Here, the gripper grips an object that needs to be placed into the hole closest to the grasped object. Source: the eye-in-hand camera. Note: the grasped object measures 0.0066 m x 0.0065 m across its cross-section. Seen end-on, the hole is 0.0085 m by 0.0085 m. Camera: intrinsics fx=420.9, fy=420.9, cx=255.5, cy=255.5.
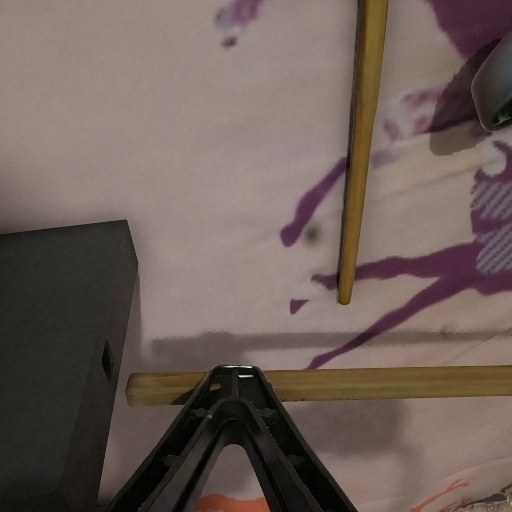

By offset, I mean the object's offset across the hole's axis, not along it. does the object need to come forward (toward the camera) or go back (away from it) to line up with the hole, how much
forward, 8.9 mm
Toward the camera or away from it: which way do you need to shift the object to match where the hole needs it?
Toward
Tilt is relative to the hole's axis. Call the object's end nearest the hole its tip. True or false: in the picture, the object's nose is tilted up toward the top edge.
True
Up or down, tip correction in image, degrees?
Down 7°
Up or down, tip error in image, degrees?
Up 7°
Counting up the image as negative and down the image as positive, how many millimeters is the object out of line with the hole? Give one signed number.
+7.8 mm
